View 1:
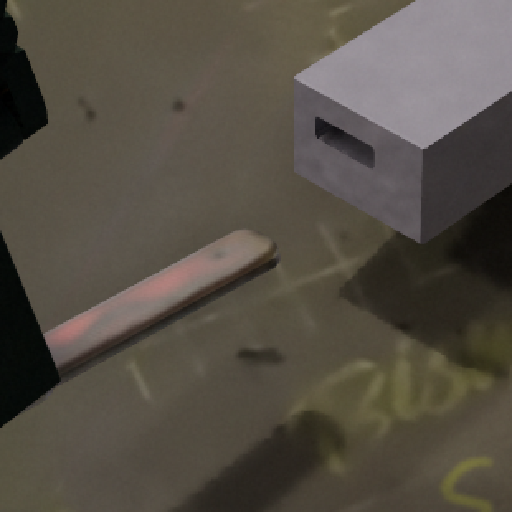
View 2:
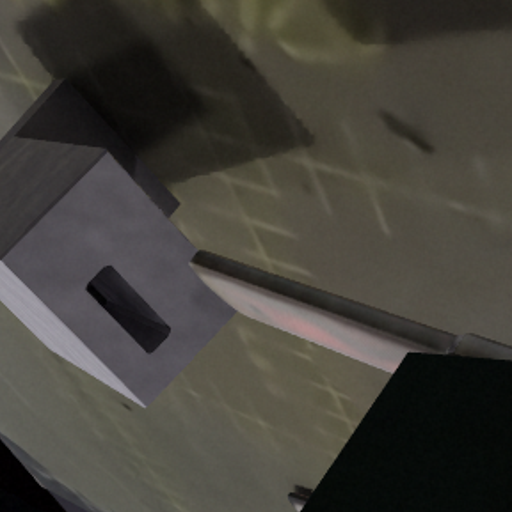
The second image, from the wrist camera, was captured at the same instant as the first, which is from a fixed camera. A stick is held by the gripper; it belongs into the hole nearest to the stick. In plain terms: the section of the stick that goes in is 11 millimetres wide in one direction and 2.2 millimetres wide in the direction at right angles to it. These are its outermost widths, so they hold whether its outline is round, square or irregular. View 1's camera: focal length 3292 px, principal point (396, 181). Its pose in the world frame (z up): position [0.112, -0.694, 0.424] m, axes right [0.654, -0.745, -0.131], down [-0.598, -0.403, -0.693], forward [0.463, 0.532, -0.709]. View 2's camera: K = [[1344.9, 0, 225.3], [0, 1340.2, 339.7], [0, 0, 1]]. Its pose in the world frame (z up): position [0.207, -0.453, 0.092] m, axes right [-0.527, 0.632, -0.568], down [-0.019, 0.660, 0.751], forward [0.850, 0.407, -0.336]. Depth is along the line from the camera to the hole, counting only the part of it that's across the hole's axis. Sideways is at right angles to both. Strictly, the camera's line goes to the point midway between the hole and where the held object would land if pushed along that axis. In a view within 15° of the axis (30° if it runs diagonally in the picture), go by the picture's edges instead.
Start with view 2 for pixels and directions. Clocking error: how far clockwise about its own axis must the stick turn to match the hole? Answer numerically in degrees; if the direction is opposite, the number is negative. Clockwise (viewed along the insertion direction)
5

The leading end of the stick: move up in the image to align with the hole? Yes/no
no

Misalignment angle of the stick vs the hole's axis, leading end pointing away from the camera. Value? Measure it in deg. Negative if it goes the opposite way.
-9

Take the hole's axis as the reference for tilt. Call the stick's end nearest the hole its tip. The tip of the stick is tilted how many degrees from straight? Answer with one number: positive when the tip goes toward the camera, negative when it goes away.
+9°

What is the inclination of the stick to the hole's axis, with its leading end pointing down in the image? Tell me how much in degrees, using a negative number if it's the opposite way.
-1
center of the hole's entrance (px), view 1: (344, 142)
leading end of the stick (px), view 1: (270, 240)
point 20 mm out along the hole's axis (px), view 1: (262, 196)
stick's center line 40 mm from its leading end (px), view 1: (71, 348)
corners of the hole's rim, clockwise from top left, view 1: (315, 115), (374, 148), (374, 170), (315, 137)
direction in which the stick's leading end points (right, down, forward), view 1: [0.77, -0.42, 0.47]
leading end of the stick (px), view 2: (211, 278)
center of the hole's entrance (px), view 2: (129, 309)
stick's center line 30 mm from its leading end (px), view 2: (365, 334)
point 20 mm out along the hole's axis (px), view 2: (185, 334)
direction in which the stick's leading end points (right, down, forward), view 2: [-0.53, -0.23, 0.82]
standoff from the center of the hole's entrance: 22 mm
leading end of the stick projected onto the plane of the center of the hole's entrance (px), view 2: (147, 257)
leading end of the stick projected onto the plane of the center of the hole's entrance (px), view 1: (358, 182)

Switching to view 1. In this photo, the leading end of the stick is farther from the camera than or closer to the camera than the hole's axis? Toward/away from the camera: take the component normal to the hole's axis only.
farther

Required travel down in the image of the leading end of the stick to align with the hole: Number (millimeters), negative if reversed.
-7

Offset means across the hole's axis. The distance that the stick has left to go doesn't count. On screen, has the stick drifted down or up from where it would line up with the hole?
Down
